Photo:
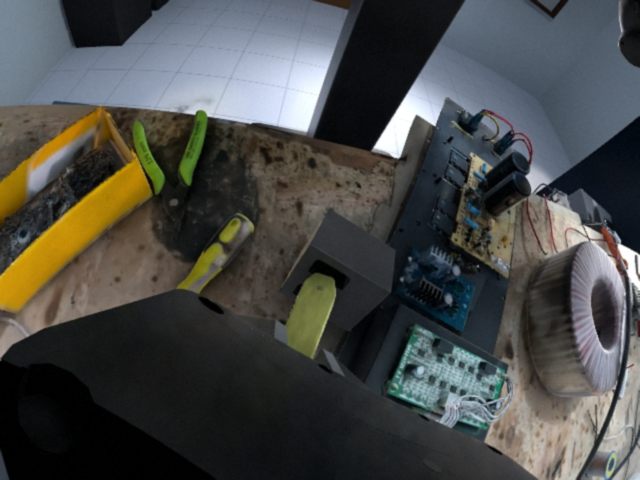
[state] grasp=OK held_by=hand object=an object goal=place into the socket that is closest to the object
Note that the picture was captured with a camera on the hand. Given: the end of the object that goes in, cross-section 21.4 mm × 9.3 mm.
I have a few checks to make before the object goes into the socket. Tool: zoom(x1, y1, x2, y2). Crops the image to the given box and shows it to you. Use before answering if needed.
zoom(250, 250, 370, 370)
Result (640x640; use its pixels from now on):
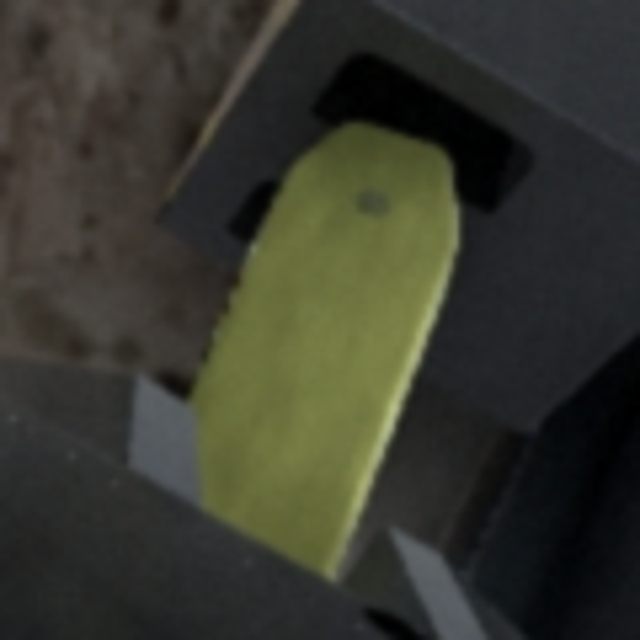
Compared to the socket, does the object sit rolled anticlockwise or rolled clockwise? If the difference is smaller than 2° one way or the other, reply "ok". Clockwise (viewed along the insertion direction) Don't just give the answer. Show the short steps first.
Across its leading end, its midline runs from (340, 136) to (449, 169)
Matched to the socket, that would run from (346, 123) to (443, 181)
So it's rolled about 19° anticlockwise
Answer: Anticlockwise
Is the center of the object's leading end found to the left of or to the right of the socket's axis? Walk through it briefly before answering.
Leading end at (394, 152), socket at (425, 132)
Gap along the axis ≈ 2.9 mm
Pushed straight in, it lands at (401, 137)
Its miss has a component of 21.0 px to the left
Scale that way ≈ 8.3 px/mm
Offset = 21.0 / 8.3 = 2.5 mm
Answer: Left
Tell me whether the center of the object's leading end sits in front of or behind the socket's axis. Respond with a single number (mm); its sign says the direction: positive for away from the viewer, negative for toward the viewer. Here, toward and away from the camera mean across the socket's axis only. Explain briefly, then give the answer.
Leading end at (394, 152), socket at (425, 132)
Gap along the axis ≈ 2.9 mm
Pushed straight in, it lands at (401, 137)
Its miss has a component of 13.2 px away from the viewer
Scale that way ≈ 6.14 px/mm
Offset = 13.2 / 6.14 = 2.1 mm
Answer: 2.1
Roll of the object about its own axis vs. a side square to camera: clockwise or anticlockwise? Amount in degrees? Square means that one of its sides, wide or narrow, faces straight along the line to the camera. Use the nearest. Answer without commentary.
8° anticlockwise
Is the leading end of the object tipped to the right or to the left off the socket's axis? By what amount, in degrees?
1° right
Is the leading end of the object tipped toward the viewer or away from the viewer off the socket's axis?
Toward
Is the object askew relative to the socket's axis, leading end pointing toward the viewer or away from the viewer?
Toward
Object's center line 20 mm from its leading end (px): (345, 272)
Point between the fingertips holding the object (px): (211, 591)
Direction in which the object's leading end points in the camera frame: [0.29, -0.57, 0.77]
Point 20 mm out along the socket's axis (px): (382, 245)
